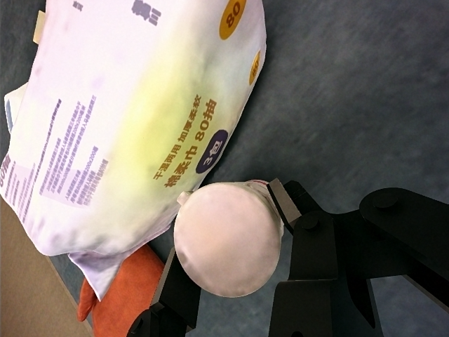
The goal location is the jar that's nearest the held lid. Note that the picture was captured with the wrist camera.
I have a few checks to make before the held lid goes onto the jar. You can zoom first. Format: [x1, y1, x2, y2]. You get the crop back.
[150, 150, 300, 300]
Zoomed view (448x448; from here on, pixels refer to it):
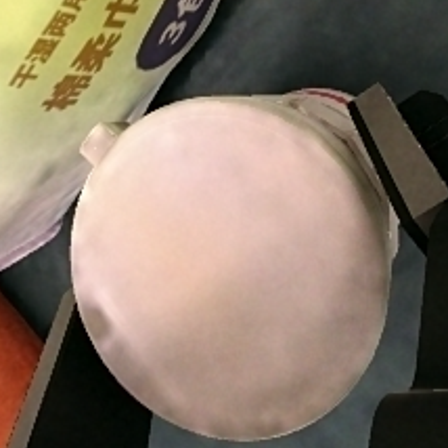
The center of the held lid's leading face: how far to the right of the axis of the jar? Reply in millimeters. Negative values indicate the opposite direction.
1
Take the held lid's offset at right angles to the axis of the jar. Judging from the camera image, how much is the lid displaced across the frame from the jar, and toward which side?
1 mm toward the right
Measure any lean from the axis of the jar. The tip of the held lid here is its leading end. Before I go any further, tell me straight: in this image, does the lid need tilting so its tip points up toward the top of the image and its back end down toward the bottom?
Yes
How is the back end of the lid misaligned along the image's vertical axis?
Tilted up
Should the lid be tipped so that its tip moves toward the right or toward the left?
Its tip should move toward the right.
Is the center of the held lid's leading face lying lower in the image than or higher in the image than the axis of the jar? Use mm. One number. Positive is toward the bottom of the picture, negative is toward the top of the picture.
-2
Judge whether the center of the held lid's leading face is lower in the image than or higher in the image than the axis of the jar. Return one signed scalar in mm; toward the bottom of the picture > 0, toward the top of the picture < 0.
-2
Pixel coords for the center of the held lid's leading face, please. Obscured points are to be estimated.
x=238, y=244
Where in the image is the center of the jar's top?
x=266, y=220
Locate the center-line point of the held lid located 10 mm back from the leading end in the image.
x=220, y=259
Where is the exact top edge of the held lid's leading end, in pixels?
x=242, y=96
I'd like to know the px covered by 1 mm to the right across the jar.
4.6
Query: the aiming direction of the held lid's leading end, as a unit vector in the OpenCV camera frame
[0.31, 0.06, 0.95]
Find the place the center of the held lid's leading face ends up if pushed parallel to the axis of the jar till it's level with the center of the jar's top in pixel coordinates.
x=272, y=213
